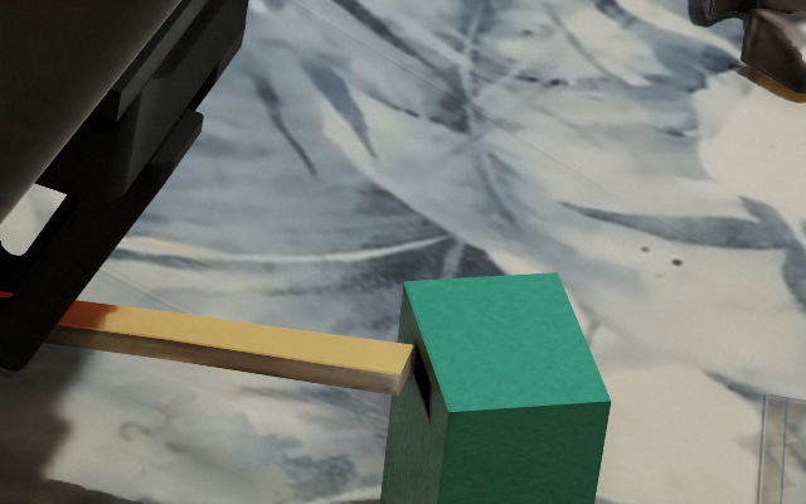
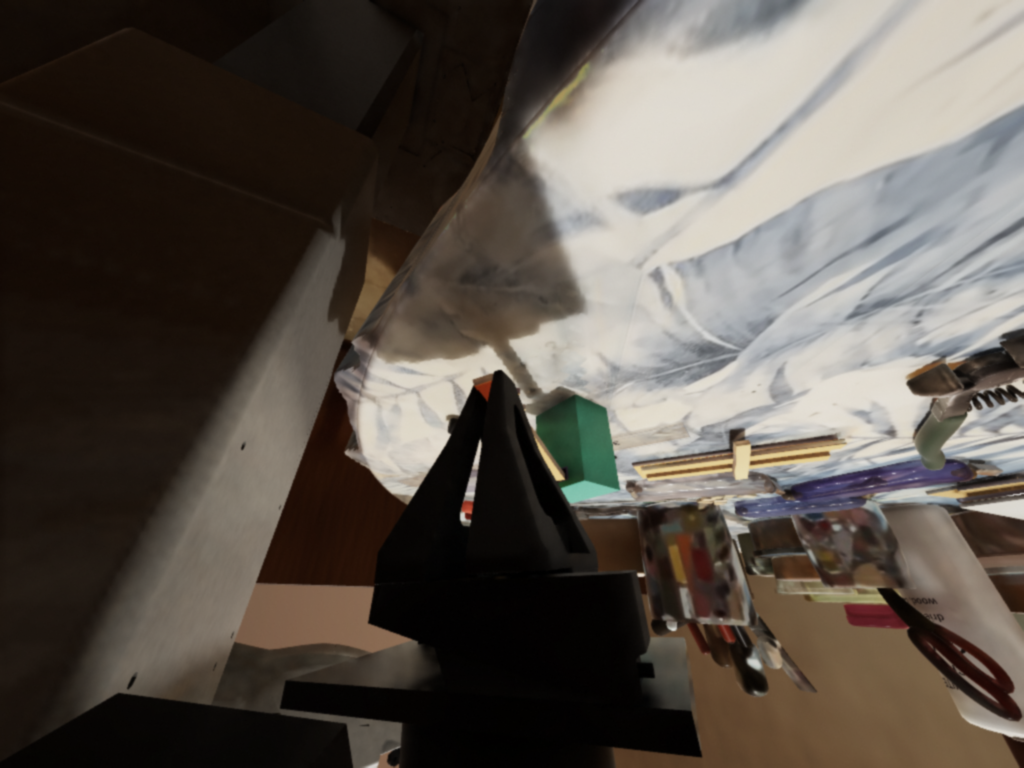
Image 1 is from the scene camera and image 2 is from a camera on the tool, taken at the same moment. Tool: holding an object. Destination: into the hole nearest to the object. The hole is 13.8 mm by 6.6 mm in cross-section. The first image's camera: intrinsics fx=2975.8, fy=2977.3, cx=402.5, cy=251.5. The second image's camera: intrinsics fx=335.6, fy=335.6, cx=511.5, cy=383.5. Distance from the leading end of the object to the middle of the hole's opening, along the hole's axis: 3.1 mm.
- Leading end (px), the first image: [406, 369]
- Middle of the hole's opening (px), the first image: [422, 381]
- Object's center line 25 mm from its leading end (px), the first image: [279, 352]
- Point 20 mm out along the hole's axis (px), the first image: [317, 388]
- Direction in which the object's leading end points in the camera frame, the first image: [0.96, 0.12, -0.26]
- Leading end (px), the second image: [555, 478]
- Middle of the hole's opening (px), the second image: [558, 476]
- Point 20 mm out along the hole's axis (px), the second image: [532, 469]
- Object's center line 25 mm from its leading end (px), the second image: [541, 458]
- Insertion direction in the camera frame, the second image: [0.80, 0.33, 0.50]
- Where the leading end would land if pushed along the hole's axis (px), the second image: [559, 479]
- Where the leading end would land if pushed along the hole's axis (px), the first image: [422, 368]

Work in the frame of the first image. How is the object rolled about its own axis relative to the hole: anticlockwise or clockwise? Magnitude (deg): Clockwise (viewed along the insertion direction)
3° anticlockwise

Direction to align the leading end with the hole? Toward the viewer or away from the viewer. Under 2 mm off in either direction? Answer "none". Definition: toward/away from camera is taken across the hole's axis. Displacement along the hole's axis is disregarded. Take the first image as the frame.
none

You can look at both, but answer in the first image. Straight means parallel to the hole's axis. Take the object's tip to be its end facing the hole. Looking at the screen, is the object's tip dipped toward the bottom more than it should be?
Yes

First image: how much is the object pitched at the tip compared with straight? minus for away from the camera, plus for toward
+27°

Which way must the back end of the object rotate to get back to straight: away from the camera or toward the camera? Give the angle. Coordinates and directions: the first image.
Toward the camera, 27°

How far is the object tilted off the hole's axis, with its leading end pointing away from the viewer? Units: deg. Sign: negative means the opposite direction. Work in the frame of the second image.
23

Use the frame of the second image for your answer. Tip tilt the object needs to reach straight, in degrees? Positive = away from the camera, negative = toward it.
-23°
